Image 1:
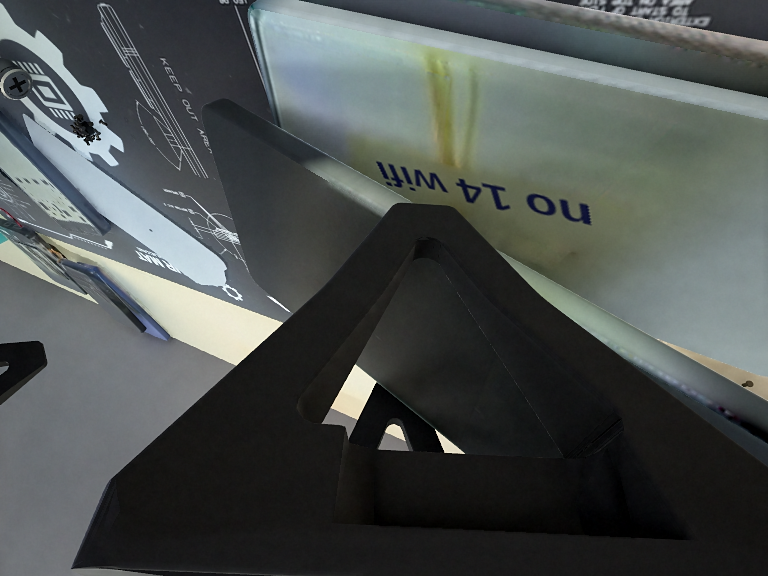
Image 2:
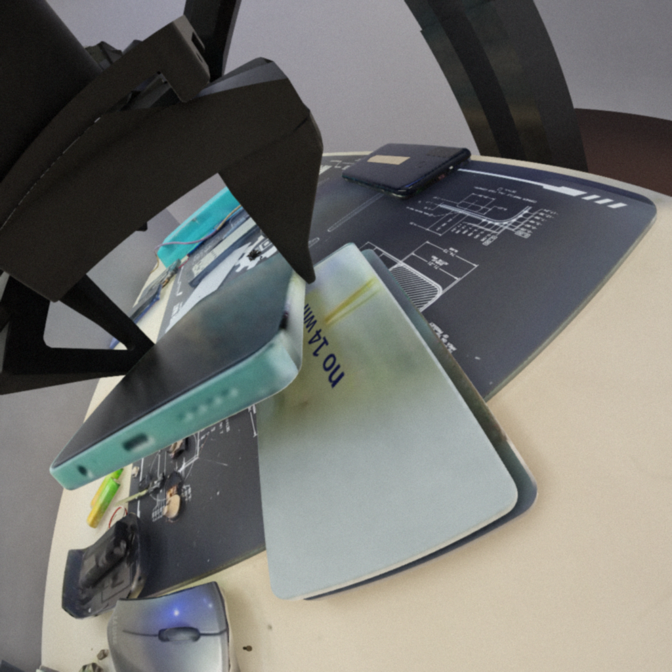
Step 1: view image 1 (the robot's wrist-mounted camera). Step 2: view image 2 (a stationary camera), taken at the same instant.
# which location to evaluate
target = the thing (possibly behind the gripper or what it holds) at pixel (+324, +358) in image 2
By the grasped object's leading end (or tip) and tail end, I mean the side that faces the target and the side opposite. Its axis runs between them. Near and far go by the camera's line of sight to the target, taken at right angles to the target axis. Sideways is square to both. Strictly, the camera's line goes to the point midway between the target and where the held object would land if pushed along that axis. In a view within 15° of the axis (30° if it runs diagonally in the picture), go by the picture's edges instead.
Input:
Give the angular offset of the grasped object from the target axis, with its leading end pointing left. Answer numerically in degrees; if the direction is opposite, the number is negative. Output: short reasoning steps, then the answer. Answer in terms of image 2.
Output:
Leading end at x=225, y=325
10 mm back along its center line: x=213, y=305
If it were straight, that would be at x=209, y=309
The difference has a component of 4.6 px right
At about 2.38 px/mm, that's 4.6 / 2.38 = 1.9 mm
Its tail end leans asin(1.9 / 10) = 11° that way, so its leading end points left
Answer: 11
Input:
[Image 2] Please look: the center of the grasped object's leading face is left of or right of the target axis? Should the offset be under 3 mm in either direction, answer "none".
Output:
left
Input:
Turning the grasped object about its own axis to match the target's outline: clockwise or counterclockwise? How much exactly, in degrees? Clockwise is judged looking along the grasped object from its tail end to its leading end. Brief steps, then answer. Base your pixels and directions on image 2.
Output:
Across its leading end, its midline runs from x=159, y=364 to x=308, y=280
Matched to the target, that would run from x=159, y=364 to x=308, y=280
So it's rolled about 0°
Answer: 0 degrees
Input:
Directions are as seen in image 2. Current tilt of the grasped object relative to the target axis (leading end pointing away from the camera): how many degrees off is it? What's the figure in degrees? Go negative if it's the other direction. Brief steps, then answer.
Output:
If it were straight, the grasped object would be seen about 69° from end-on
It's seen about 80° from end-on
Its tail end leans 80 - 69 = 11° farther from the camera, so its leading end points closer to the camera
Answer: -11
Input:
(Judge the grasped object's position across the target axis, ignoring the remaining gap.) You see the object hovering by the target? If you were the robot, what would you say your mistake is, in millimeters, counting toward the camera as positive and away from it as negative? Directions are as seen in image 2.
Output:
-28.0 mm
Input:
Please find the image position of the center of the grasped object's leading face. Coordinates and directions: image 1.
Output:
x=416, y=314
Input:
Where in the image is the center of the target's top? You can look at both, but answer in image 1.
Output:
x=525, y=204
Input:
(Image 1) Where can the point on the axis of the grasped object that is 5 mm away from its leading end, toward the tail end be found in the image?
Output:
x=406, y=323
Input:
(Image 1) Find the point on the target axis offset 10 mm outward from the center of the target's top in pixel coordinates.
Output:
x=515, y=228
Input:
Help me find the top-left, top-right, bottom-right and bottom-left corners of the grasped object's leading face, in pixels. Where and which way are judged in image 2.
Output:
x=207, y=309, x=309, y=251, x=305, y=392, x=64, y=496
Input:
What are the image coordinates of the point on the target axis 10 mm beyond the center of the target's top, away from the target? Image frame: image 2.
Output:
x=310, y=342
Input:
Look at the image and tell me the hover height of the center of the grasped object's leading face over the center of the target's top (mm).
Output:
28.2
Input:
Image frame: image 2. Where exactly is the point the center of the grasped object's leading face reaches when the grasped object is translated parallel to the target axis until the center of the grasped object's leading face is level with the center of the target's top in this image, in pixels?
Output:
x=266, y=365
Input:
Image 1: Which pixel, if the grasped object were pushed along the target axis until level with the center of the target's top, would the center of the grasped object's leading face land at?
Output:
x=449, y=250
